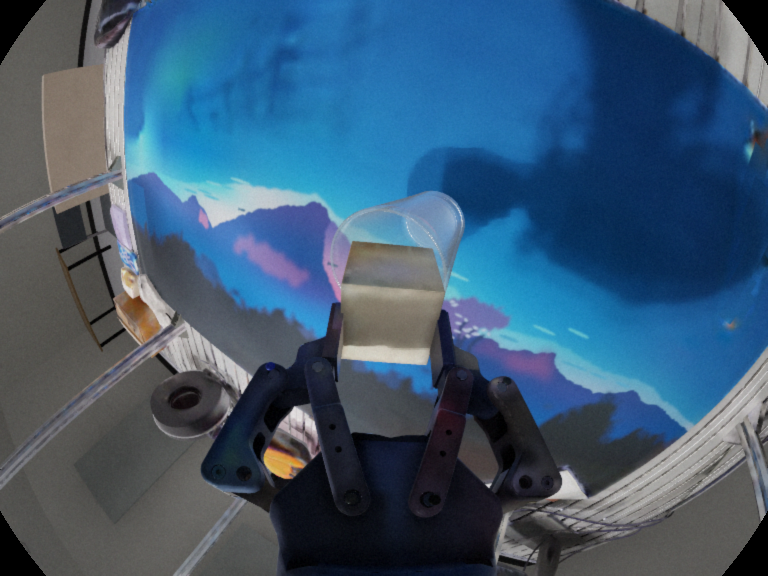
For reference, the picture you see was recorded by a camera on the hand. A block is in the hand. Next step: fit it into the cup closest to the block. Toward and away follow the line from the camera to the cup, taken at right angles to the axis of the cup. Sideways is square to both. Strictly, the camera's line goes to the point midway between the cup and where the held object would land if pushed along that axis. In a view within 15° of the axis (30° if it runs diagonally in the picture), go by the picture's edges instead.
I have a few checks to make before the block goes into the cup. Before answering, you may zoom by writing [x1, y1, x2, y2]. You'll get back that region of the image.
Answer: [290, 150, 550, 410]
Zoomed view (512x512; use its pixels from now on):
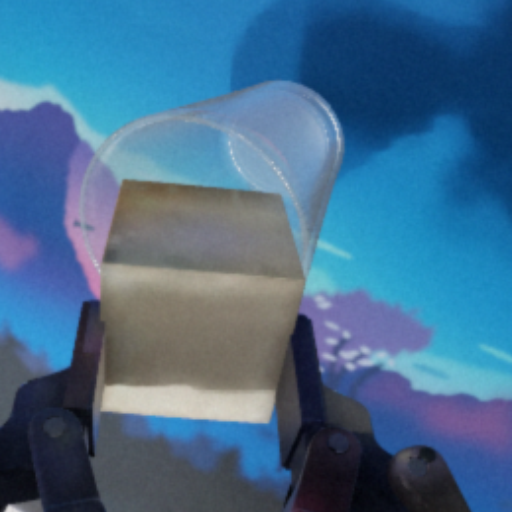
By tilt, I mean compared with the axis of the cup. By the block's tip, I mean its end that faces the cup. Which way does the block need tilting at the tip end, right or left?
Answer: Right
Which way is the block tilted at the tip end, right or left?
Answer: Left
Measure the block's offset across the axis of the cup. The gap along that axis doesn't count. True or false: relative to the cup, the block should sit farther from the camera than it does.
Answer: True
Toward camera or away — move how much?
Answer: 6.9 mm away from the camera.
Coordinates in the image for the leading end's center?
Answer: (194, 254)
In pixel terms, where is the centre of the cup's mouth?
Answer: (185, 238)
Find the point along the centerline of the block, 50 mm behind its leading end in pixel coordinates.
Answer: (194, 351)
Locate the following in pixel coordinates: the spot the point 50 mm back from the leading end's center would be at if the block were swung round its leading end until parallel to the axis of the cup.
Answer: (120, 335)
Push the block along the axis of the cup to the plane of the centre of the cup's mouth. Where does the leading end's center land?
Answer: (209, 238)
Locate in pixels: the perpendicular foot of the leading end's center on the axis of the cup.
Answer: (169, 253)
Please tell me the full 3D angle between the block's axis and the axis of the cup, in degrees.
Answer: 23.5 degrees
